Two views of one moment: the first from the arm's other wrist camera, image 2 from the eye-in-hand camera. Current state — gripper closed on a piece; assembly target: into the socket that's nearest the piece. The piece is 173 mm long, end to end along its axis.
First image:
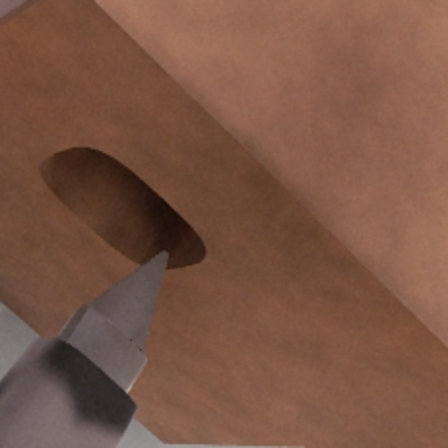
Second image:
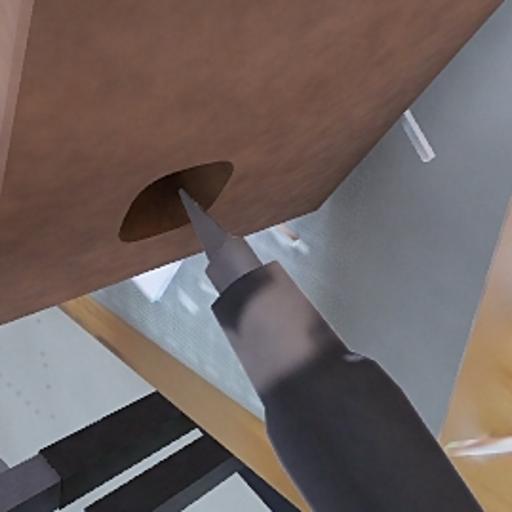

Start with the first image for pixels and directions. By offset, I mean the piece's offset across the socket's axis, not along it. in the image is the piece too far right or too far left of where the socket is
too far right

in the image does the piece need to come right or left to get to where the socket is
left
